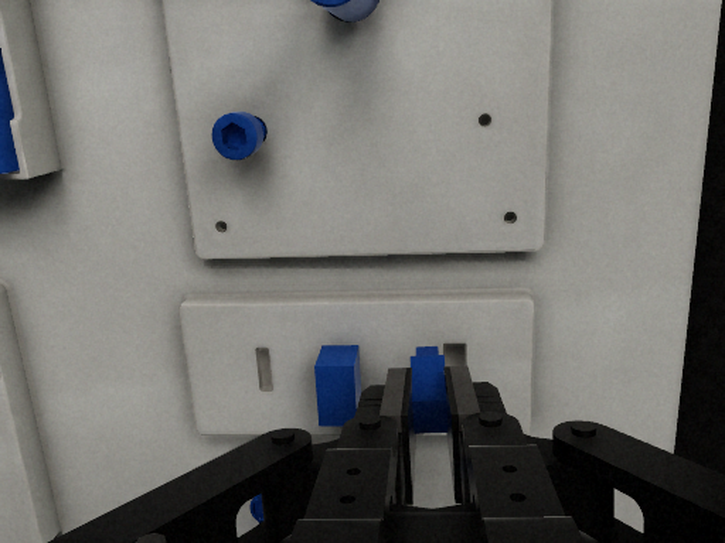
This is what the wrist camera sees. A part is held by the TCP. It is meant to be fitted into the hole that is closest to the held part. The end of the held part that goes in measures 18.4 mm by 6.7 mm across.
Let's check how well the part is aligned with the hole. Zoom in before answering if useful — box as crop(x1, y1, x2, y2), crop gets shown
crop(330, 210, 540, 420)
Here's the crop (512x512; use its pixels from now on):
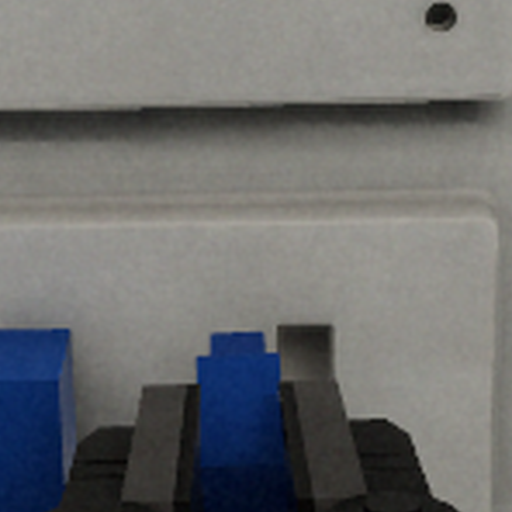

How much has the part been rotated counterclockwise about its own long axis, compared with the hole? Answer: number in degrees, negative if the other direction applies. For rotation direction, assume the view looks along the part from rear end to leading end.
1

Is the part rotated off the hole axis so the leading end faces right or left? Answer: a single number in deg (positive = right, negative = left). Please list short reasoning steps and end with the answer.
Leading end at [240, 400]
20 mm back along its center line: [244, 479]
If it were straight, that would be at [242, 480]
The difference has a component of 2.1 px right
At about 8.92 px/mm, that's 2.1 / 8.92 = 0.2 mm
Its rear end leans asin(0.2 / 20) = 1° that way, so its leading end points left
=> -1

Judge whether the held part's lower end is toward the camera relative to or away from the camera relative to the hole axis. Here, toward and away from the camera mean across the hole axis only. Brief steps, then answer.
Leading end at [240, 400], hole at [306, 390]
Gap along the axis ≈ 16.1 mm
Pushed straight in, it lands at [240, 346]
Its miss has a component of 47.5 px toward the camera
Scale that way ≈ 6.78 px/mm
Offset = 47.5 / 6.78 = 7.0 mm
=> toward

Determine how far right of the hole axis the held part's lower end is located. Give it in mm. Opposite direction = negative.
-8.5

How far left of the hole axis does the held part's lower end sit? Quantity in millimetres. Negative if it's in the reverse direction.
8.5

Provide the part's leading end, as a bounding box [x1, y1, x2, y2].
[209, 331, 271, 467]

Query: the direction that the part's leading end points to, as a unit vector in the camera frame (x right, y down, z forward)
[0.08, -0.29, 0.95]

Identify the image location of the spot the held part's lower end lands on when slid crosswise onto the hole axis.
[312, 448]
